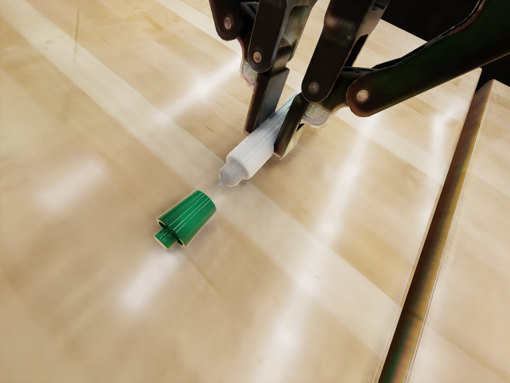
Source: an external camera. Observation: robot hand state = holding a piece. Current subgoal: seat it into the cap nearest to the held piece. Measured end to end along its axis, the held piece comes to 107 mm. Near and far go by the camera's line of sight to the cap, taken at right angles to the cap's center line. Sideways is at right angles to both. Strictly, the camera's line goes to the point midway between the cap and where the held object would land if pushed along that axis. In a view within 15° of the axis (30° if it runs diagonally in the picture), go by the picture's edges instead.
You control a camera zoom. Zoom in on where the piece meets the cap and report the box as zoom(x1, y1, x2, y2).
zoom(180, 120, 280, 220)
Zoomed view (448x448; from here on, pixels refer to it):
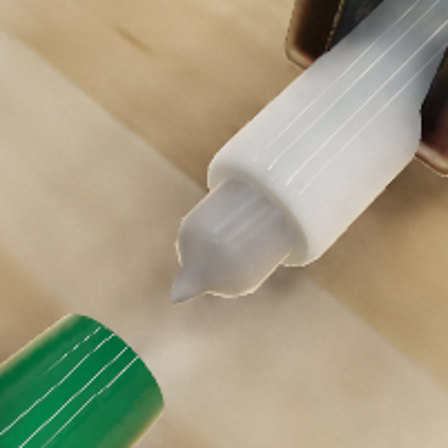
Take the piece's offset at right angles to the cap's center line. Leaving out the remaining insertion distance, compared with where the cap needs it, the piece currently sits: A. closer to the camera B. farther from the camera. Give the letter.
A
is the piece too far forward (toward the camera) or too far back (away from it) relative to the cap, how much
too far forward, 1.5 mm
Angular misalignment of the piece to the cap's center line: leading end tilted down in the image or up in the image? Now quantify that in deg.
2 deg down
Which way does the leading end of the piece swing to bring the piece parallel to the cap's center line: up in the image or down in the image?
Up
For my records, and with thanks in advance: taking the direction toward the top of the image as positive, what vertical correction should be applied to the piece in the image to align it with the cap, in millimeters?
-0.9 mm
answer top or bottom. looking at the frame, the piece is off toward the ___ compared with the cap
top
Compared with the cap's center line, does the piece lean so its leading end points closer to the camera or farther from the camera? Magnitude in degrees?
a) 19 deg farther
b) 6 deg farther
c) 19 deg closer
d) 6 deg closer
b
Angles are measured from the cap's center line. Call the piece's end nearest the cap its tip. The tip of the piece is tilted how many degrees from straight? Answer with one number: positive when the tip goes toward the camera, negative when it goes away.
-6°
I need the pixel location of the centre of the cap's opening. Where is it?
(114, 365)
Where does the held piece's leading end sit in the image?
(171, 301)
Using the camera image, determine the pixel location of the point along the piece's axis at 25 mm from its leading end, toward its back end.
(307, 166)
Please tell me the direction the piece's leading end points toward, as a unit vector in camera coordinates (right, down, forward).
[-0.61, 0.68, -0.41]
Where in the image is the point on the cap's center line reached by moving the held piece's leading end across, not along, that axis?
(173, 311)
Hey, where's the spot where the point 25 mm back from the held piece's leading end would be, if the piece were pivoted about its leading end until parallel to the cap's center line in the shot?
(303, 180)
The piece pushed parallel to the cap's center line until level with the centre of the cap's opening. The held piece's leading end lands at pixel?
(112, 356)
